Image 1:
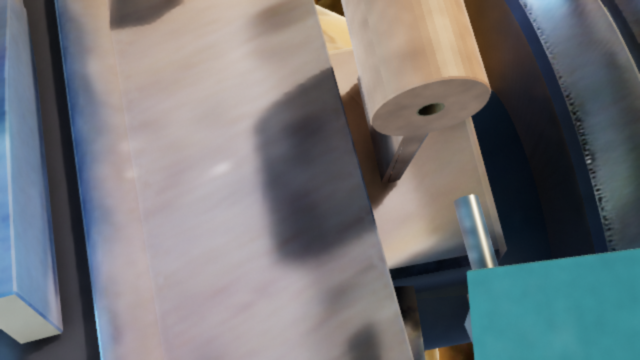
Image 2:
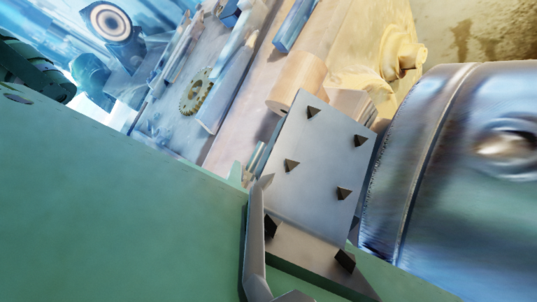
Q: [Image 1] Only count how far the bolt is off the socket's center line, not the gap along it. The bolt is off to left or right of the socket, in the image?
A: Right
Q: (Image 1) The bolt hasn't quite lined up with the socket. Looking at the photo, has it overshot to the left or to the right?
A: It has overshot to the right.
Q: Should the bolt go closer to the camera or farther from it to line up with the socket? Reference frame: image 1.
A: Farther
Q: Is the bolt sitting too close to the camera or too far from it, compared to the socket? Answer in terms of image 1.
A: Too close
